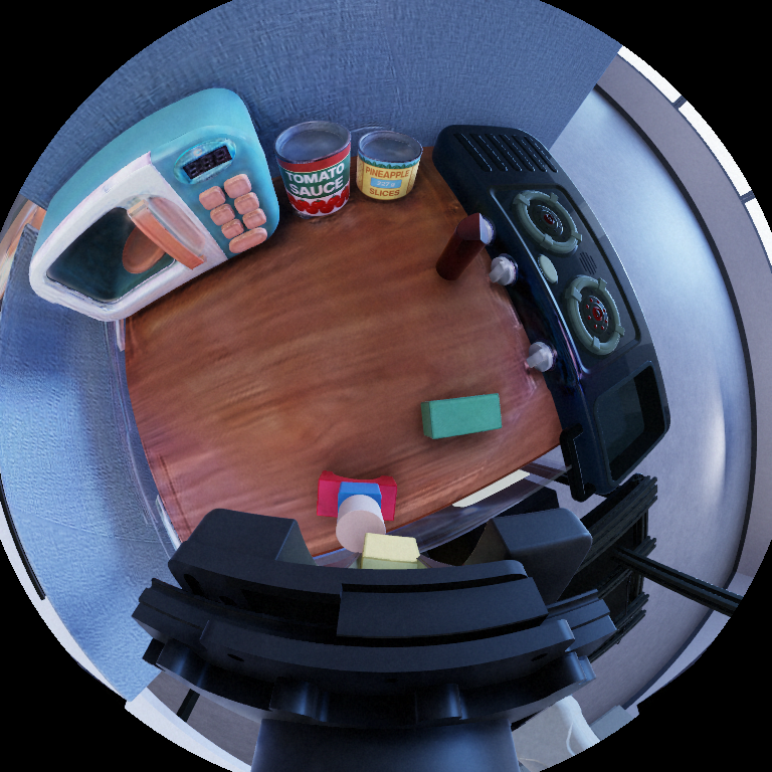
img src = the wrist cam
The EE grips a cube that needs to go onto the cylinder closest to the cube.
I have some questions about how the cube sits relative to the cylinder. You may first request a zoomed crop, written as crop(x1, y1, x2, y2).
crop(340, 480, 490, 630)
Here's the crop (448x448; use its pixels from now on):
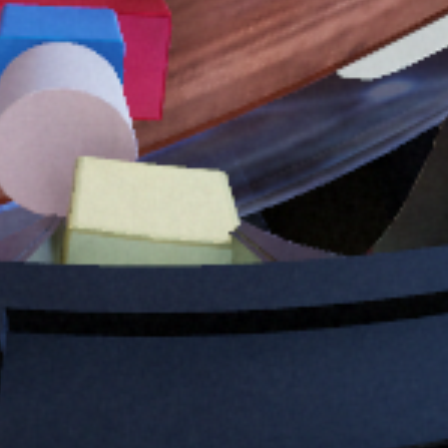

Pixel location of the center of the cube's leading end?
(140,230)

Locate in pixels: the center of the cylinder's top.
(62,155)

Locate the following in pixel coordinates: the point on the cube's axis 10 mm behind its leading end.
(141,256)

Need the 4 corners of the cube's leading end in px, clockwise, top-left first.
(74,153), (228,169), (203,299), (57,284)

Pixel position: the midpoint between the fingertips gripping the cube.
(133,233)

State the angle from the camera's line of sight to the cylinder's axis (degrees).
25

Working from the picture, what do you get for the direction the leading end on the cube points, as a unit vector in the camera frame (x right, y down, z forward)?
[0.00, 0.07, 1.00]

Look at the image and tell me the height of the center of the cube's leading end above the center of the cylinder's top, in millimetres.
5.8

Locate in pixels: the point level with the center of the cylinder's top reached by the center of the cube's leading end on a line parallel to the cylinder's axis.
(137,216)

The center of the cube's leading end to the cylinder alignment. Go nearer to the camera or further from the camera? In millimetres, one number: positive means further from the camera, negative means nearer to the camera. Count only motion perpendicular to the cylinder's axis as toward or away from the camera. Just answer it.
-16.1

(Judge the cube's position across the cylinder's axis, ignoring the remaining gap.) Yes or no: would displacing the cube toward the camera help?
Yes

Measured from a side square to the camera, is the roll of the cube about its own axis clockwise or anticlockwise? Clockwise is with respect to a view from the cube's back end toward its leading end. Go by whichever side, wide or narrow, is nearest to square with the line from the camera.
Clockwise

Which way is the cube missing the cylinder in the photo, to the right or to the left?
It's missing it to the right.

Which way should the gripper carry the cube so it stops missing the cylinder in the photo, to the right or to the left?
It should carry it to the left.

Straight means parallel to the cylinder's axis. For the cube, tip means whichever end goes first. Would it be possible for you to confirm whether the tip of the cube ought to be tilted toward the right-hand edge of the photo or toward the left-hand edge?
It ought to be tilted toward the left-hand edge.
